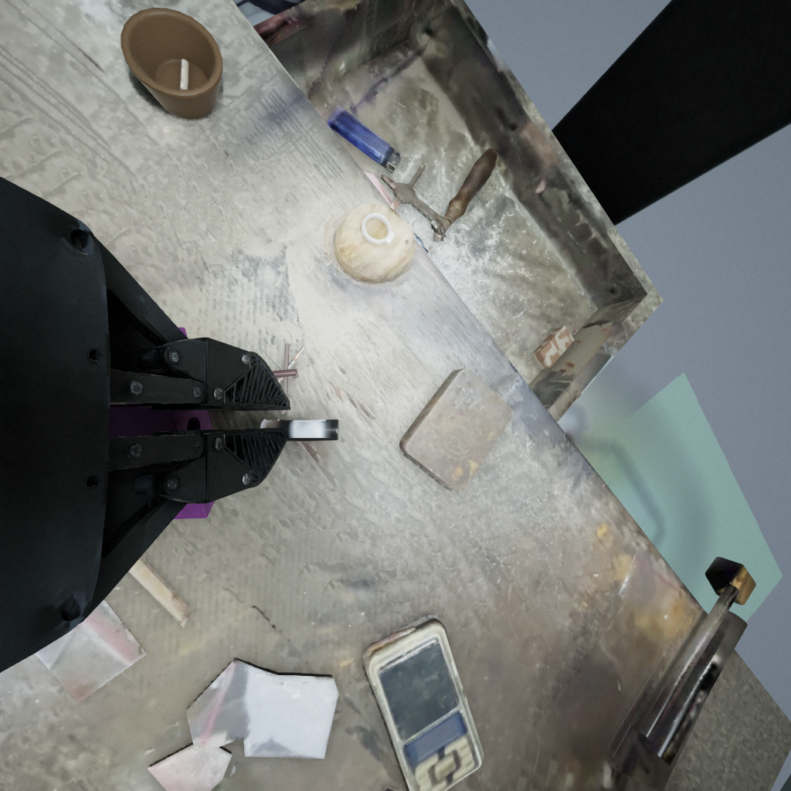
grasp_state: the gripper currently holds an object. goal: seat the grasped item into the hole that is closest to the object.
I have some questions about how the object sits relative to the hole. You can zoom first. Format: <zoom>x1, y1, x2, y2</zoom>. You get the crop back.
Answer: <zoom>160, 330, 360, 530</zoom>
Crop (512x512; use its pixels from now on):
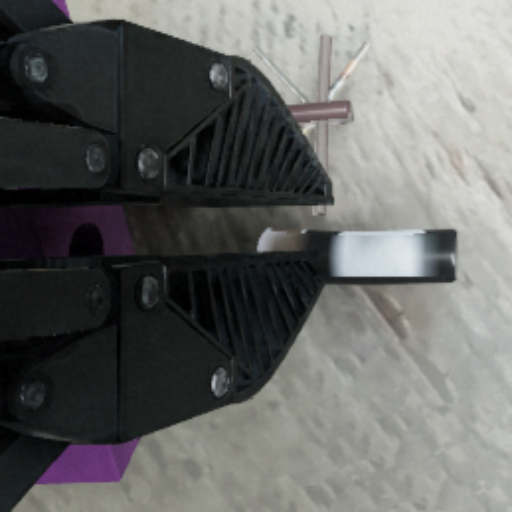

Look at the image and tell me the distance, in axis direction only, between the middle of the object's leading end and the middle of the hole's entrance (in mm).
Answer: 32

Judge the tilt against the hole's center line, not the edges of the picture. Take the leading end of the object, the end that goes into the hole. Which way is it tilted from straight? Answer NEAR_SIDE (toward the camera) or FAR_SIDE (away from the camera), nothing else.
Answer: FAR_SIDE

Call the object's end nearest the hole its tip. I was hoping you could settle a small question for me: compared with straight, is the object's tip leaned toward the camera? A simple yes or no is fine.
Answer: No

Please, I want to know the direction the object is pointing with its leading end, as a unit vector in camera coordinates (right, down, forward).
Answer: [-1.00, -0.01, -0.03]

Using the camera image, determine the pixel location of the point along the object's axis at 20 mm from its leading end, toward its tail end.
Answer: (360, 255)

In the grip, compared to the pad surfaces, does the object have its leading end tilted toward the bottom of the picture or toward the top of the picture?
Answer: up

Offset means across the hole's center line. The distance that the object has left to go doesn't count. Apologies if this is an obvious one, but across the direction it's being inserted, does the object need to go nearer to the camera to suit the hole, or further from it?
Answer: nearer

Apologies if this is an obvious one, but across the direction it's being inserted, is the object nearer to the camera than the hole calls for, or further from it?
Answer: further

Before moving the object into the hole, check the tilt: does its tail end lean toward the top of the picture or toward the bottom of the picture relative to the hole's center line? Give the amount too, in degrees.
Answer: 1° down

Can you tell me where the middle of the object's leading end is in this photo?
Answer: (263, 255)

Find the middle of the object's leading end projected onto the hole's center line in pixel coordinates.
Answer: (254, 254)

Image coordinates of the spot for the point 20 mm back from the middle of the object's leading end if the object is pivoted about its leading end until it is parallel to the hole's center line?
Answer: (361, 254)

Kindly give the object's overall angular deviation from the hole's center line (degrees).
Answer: 3

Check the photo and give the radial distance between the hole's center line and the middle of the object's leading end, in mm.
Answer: 6
